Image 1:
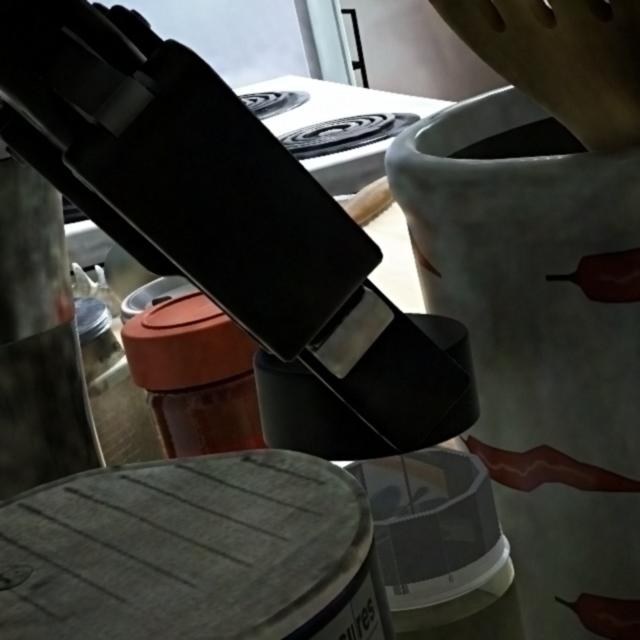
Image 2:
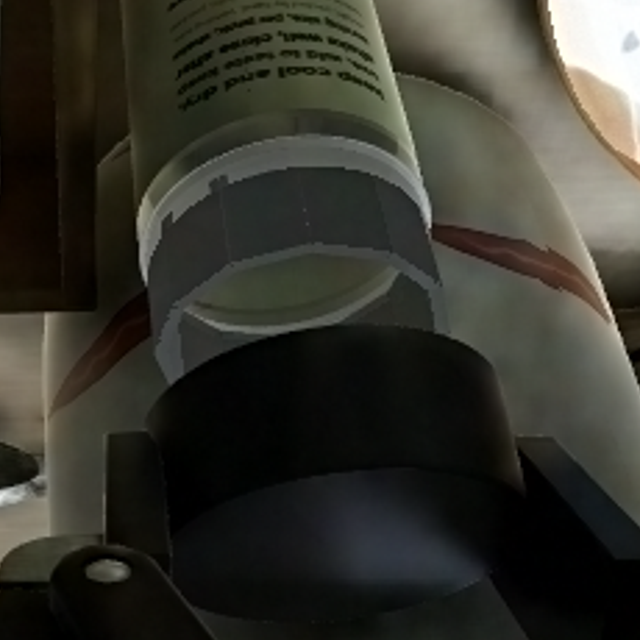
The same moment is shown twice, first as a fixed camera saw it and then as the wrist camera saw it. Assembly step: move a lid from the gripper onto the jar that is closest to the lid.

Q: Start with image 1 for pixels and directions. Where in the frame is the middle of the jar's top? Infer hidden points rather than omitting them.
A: (394, 483)

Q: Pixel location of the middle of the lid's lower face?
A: (371, 423)

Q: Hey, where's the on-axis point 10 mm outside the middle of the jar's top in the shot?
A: (386, 444)

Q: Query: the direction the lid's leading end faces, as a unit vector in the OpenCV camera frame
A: [0.15, 0.96, 0.24]

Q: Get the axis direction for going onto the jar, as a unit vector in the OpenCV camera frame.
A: [0.21, 0.94, 0.27]

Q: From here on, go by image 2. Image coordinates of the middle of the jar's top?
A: (302, 344)

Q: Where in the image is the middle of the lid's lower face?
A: (317, 424)

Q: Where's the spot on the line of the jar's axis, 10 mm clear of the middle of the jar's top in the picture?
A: (312, 398)

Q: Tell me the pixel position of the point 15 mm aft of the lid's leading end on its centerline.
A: (334, 521)

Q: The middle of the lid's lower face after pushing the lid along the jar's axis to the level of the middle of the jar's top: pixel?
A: (301, 334)

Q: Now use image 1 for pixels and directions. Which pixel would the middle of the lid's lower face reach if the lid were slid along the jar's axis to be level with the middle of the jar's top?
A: (385, 487)

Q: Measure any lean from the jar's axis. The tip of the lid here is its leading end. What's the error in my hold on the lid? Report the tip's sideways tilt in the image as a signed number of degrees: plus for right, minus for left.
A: -4°

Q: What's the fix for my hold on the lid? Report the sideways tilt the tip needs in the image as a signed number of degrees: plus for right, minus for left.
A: 4°

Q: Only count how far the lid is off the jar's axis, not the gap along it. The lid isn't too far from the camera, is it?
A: No, it isn't.

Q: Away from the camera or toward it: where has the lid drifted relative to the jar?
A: Toward it

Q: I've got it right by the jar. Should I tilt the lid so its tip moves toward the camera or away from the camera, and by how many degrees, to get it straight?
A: Tip away from the camera, 2°
